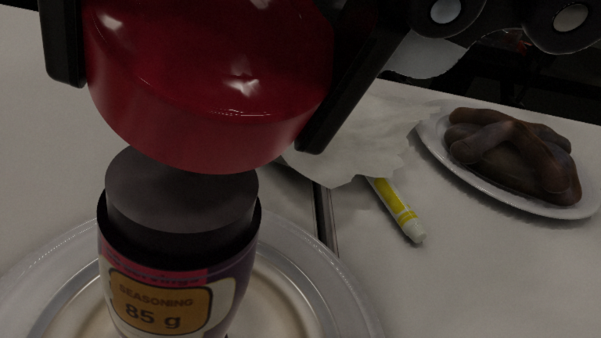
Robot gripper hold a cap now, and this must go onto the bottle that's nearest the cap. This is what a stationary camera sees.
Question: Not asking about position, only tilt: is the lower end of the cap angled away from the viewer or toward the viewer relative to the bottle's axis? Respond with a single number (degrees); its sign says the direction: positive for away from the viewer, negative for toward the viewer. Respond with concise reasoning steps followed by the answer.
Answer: If it were straight, the cap would be seen about 62° from end-on
It's seen about 42° from end-on
Its upper end leans 62 - 42 = 20° toward the viewer, so its lower end points away from the viewer
So: 20
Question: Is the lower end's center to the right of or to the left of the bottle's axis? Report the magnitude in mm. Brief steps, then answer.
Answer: Lower end at (206, 81), bottle at (186, 176)
Gap along the axis ≈ 32.3 mm
Pushed straight on, it lands at (196, 182)
Its miss has a component of 10.7 px to the right
Scale that way ≈ 3.63 px/mm
Offset = 10.7 / 3.63 = 2.9 mm
So: 2.9 mm right
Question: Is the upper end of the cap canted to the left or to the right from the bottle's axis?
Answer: Right
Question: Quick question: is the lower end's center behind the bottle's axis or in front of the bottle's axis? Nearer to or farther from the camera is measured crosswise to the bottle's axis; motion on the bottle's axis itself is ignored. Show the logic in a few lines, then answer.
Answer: Lower end at (206, 81), bottle at (186, 176)
Gap along the axis ≈ 32.3 mm
Pushed straight on, it lands at (196, 182)
Its miss has a component of 4.8 px toward the viewer
Scale that way ≈ 2.35 px/mm
Offset = 4.8 / 2.35 = 2.0 mm
So: In front
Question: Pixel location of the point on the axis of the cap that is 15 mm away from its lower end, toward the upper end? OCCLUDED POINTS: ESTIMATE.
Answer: (220, 33)
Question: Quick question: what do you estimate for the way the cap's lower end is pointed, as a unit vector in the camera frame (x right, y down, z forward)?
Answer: [-0.39, 0.46, 0.80]
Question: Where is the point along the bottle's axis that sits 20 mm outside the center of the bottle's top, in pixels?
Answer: (190, 118)
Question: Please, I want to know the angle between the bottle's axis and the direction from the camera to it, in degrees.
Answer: 48
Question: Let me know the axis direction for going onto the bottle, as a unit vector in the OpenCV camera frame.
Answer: [-0.23, 0.76, 0.61]
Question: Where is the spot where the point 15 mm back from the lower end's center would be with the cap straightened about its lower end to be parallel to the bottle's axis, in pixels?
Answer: (212, 17)
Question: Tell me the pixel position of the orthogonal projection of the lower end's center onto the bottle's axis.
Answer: (193, 75)
